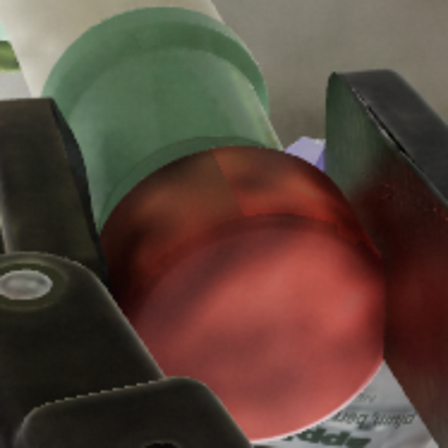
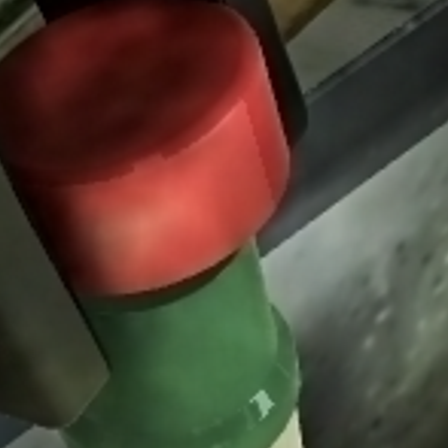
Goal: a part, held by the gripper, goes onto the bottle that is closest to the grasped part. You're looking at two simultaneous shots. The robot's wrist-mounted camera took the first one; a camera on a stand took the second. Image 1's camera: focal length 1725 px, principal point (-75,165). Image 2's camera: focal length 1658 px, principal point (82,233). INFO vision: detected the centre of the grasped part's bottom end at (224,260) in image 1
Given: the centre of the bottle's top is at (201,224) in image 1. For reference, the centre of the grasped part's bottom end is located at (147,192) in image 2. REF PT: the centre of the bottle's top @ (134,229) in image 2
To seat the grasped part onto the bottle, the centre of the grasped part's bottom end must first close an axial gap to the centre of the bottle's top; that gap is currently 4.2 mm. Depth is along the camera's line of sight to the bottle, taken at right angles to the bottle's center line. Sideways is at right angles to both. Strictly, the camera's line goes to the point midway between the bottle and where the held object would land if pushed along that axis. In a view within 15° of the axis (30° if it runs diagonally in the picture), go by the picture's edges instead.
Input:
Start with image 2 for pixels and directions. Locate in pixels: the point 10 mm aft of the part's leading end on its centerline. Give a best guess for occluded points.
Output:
(116,106)
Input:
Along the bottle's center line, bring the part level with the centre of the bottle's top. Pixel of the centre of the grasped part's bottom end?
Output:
(156,225)
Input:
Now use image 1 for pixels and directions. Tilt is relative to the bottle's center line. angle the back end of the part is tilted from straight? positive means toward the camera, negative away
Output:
+4.9°
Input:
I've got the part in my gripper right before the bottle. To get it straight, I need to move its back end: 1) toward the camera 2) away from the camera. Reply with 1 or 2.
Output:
2
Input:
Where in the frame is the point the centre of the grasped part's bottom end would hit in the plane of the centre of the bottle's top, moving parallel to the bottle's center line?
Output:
(213,235)
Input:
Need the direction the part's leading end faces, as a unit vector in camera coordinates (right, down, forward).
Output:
[-0.09, -0.47, 0.88]
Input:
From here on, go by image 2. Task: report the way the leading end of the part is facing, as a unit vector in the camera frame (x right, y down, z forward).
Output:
[0.29, 0.72, 0.63]
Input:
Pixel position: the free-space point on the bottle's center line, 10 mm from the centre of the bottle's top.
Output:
(112,148)
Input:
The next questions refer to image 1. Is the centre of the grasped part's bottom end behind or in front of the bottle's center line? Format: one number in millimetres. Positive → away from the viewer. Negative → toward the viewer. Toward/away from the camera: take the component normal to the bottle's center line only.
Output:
+2
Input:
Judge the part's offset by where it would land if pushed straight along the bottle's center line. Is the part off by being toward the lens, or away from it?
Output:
Away from the lens, 2 mm.
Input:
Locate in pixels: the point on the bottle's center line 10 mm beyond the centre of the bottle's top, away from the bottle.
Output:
(227,285)
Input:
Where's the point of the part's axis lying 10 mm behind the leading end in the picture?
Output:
(250,317)
